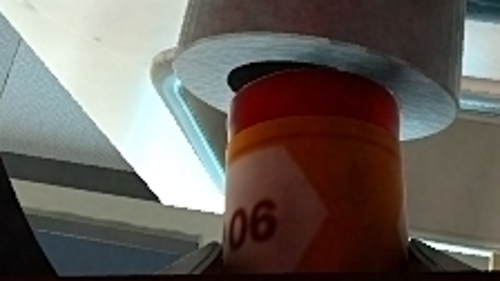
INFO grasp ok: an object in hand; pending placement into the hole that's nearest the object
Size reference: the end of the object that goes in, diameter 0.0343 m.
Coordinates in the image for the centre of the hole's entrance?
[313, 95]

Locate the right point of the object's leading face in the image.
[396, 106]

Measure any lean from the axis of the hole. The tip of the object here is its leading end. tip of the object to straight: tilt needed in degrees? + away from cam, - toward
-8.8°

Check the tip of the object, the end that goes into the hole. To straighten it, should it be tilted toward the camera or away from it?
Toward the camera

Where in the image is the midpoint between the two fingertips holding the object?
[308, 261]

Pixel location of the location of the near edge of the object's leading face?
[317, 62]

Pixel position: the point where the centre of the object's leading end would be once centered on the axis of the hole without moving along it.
[310, 112]

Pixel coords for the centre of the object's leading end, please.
[313, 104]

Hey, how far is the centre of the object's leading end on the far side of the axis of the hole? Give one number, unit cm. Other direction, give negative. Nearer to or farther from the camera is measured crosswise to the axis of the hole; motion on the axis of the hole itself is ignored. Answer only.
-0.57

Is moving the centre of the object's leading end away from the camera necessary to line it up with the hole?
Yes

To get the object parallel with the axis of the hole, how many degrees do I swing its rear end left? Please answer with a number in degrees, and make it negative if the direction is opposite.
9.0

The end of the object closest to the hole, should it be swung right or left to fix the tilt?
It should be swung right.

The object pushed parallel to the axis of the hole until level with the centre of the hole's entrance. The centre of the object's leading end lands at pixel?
[316, 86]

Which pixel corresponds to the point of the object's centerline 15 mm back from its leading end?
[314, 176]

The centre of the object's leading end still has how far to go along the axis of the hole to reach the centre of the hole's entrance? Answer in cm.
0.37 cm
